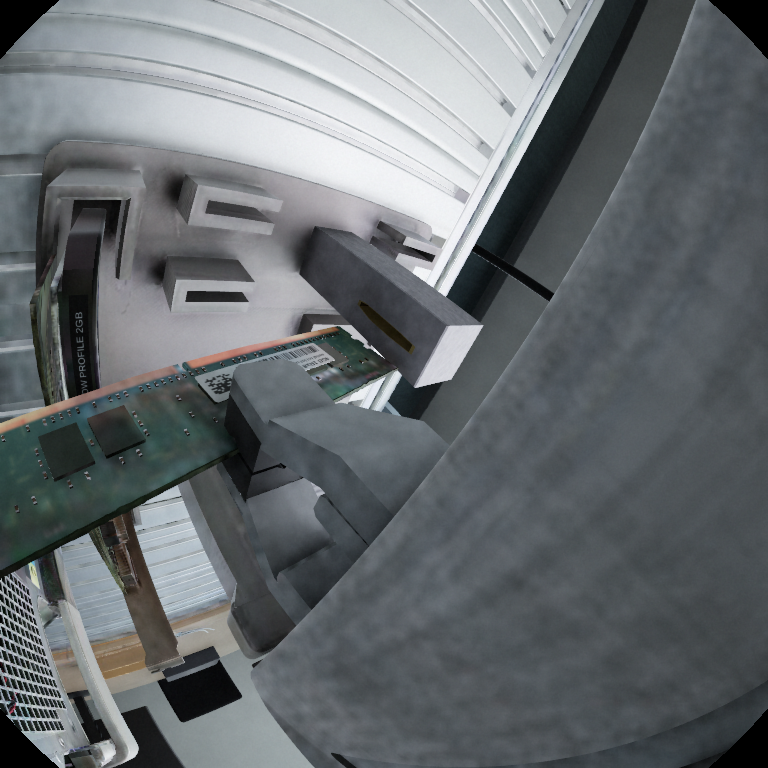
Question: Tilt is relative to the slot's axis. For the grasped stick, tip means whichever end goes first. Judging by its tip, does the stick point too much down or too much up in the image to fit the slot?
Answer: up
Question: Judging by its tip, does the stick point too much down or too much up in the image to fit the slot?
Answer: up
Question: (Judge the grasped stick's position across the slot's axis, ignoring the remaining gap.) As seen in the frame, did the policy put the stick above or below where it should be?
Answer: Below
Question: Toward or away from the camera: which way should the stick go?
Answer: Toward the camera
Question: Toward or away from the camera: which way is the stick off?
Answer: Away from the camera
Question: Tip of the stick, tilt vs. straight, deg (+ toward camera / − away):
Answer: -15.9°
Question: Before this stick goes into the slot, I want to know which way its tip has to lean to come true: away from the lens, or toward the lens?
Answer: Toward the lens
